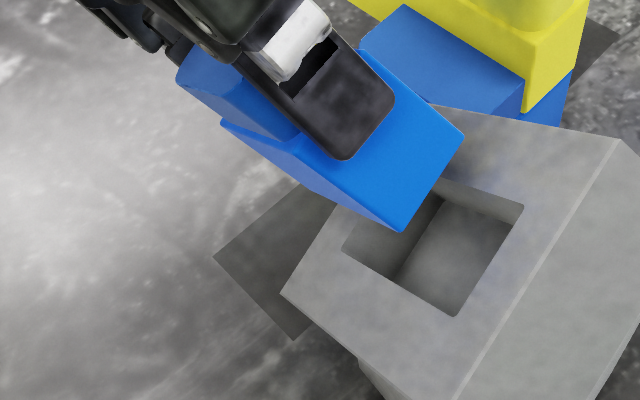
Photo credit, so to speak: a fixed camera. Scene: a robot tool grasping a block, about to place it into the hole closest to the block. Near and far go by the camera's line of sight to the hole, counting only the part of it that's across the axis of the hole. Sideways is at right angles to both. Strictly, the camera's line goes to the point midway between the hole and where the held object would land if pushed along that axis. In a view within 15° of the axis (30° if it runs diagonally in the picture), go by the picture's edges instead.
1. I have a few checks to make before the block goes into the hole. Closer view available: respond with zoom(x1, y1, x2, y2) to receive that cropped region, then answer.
zoom(200, 20, 560, 380)
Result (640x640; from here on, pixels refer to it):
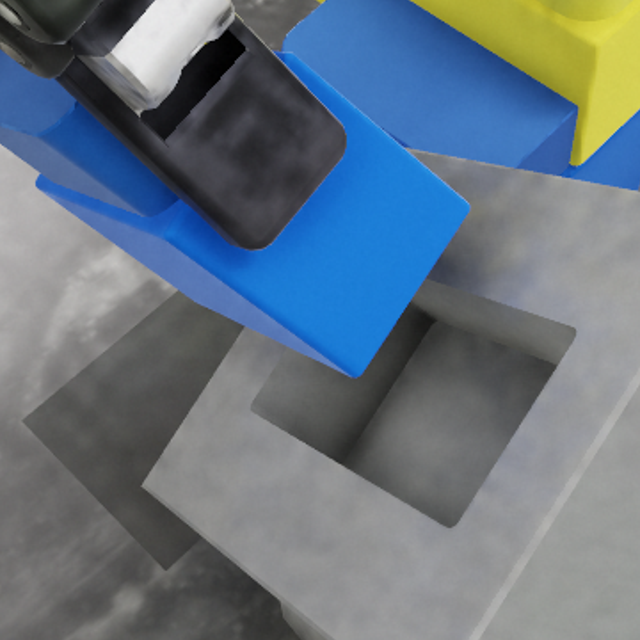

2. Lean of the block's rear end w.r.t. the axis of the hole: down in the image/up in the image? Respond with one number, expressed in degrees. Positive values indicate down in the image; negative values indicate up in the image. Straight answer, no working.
-1

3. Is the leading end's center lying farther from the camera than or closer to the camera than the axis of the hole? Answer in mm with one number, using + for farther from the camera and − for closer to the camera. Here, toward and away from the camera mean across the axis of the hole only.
25.9

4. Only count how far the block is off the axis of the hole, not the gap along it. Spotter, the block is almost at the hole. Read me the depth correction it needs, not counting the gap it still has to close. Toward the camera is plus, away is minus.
+25.9 mm

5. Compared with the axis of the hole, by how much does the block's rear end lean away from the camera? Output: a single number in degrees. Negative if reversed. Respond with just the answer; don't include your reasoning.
1

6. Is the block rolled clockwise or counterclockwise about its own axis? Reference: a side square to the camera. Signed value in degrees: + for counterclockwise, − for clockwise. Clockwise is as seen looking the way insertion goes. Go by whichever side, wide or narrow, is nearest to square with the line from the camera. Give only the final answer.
9
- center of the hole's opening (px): [394, 374]
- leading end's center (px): [318, 258]
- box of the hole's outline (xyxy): [247, 253, 580, 531]
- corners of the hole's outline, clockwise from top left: [348, 253], [580, 329], [452, 531], [247, 409]
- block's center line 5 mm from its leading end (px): [296, 241]
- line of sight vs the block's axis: 62 degrees
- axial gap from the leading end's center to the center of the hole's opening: 8.7 mm
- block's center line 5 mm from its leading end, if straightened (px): [296, 242]
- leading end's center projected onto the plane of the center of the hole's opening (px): [354, 285]
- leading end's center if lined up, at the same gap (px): [355, 345]
